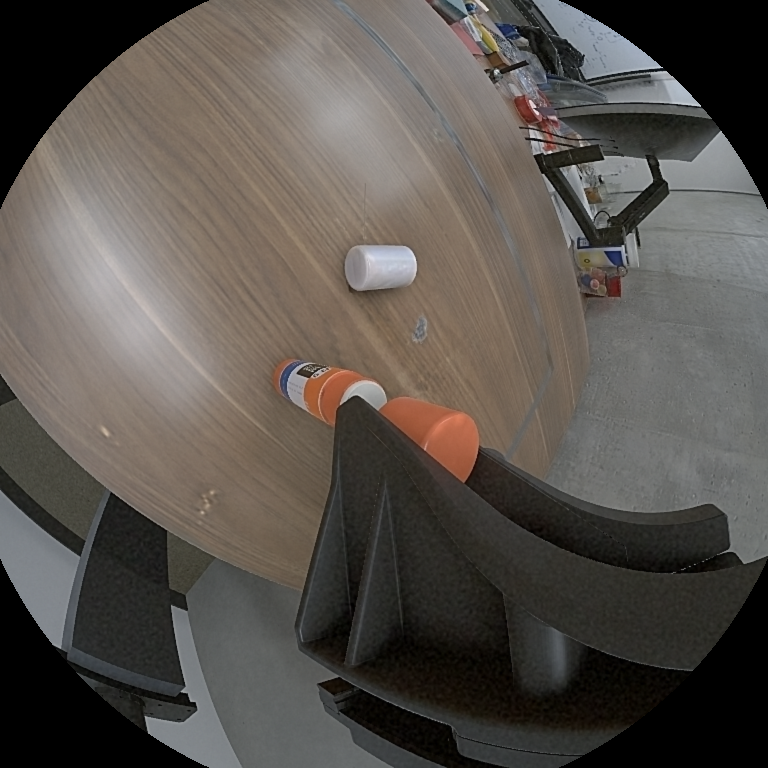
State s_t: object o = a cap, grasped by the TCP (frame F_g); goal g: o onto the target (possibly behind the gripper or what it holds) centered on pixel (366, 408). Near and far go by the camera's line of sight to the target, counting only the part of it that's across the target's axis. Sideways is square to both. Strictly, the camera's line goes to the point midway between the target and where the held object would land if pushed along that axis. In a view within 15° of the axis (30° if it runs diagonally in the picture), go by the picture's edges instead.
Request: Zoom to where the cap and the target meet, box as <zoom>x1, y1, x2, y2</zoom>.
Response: <zoom>310, 360, 490, 540</zoom>
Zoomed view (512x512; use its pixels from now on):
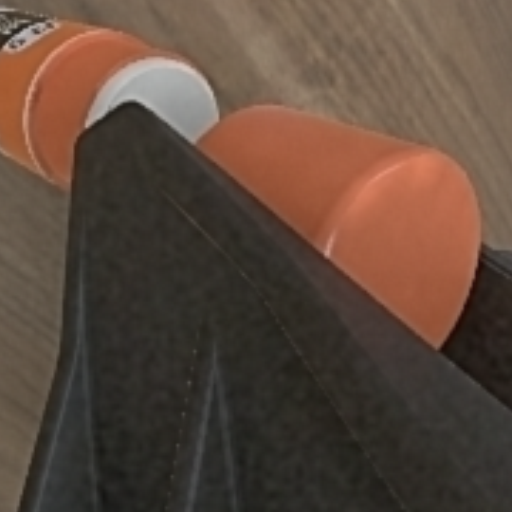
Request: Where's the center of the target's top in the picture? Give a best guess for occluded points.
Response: (160, 137)
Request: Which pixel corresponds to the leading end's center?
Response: (252, 216)
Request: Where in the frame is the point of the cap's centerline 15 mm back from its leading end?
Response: (341, 255)
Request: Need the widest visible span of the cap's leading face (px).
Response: 227 px
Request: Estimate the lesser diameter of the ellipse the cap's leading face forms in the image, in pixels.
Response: 164 px
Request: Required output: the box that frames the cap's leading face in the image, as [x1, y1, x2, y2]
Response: [157, 104, 334, 321]
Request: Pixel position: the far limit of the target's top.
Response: (215, 161)
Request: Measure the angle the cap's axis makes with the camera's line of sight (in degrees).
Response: 44°
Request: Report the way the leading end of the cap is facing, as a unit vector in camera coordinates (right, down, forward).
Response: [-0.59, -0.15, 0.79]
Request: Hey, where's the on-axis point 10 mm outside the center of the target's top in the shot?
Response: (201, 152)
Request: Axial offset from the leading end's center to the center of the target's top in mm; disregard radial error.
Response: 26 mm
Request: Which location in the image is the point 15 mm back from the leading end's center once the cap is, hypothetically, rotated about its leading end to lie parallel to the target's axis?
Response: (342, 254)
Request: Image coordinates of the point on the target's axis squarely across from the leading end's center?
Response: (279, 182)
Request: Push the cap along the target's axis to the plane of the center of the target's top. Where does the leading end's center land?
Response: (137, 164)
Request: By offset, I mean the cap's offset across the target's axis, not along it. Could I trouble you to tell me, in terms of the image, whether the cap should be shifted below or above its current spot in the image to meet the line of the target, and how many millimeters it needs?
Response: Above, 5 mm
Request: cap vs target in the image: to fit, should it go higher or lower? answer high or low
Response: high
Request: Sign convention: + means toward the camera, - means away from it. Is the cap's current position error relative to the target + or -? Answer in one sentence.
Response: The error is +.
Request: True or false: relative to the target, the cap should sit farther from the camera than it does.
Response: True
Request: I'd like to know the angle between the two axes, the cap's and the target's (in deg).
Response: 0°
